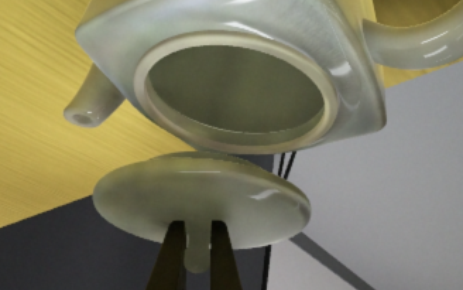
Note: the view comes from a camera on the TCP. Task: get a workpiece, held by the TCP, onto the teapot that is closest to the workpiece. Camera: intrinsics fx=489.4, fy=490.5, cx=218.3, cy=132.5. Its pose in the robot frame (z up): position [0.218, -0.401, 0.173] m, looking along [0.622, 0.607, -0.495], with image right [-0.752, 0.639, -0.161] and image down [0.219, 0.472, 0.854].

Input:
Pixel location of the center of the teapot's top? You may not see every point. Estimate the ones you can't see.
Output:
(233, 106)
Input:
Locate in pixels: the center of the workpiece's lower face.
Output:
(204, 183)
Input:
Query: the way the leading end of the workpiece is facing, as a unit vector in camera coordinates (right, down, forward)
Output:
[0.07, -0.86, 0.50]
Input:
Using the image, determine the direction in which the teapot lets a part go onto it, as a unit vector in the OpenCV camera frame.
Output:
[0.16, -0.85, 0.49]
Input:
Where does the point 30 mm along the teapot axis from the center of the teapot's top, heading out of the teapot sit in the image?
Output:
(211, 227)
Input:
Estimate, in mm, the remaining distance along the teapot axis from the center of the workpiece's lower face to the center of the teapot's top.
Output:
9 mm
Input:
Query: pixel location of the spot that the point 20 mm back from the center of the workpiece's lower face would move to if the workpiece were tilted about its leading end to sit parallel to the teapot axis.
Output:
(190, 255)
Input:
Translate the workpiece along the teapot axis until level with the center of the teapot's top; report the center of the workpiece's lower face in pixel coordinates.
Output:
(210, 154)
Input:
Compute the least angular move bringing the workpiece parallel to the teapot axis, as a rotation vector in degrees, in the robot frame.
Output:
[3, 4, 0]
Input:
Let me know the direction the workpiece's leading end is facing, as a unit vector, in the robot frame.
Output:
[0.07, -0.06, -1.00]
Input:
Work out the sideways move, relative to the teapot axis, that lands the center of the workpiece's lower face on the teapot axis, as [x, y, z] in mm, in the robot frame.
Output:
[-21.5, -16.2, 0.0]
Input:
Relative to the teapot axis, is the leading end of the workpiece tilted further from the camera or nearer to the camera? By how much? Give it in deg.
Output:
further, 1°
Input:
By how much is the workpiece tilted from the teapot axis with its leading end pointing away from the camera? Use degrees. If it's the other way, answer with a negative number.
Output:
1
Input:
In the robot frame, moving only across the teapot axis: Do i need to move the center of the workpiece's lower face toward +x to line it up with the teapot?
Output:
no
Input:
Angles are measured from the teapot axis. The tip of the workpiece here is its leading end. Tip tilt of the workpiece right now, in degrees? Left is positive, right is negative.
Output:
+5°
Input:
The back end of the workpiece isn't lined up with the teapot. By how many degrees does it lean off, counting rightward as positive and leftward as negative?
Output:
+5°
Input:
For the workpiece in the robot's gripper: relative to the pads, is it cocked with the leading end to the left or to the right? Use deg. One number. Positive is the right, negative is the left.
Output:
3
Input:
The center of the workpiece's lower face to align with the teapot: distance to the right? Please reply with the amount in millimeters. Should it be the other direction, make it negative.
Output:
4
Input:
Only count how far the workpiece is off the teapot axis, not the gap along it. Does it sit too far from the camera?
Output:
Yes.
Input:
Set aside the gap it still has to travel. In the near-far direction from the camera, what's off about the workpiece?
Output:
It's too far from the camera.
